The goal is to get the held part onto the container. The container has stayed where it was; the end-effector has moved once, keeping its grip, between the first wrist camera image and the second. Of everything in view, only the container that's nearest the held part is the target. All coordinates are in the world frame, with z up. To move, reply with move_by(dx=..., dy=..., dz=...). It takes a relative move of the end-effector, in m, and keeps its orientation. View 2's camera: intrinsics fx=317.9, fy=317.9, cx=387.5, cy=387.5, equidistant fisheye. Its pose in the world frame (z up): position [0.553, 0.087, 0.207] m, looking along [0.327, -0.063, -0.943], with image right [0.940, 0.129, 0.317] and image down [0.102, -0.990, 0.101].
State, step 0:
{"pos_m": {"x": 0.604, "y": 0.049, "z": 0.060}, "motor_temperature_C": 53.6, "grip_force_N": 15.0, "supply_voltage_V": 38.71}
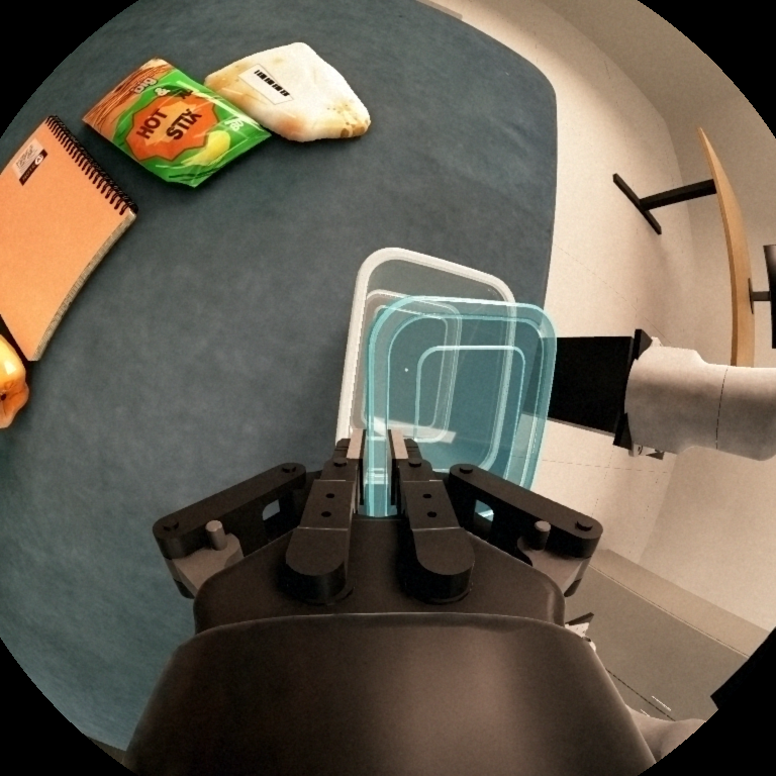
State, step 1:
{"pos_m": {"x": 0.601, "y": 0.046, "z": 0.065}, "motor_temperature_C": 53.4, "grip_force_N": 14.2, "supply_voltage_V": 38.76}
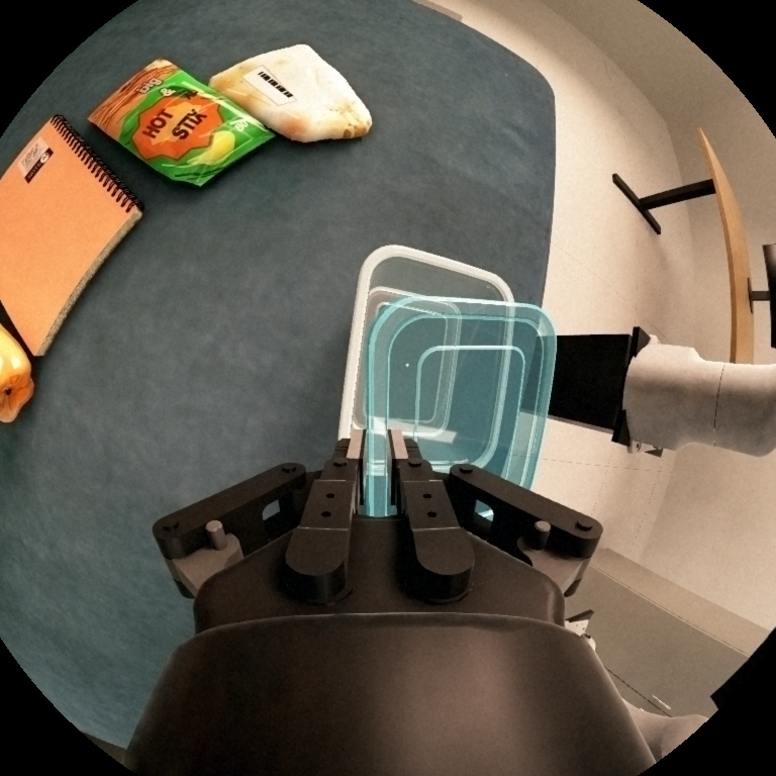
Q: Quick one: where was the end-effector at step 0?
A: {"x": 0.604, "y": 0.049, "z": 0.060}
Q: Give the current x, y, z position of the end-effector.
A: {"x": 0.601, "y": 0.046, "z": 0.065}
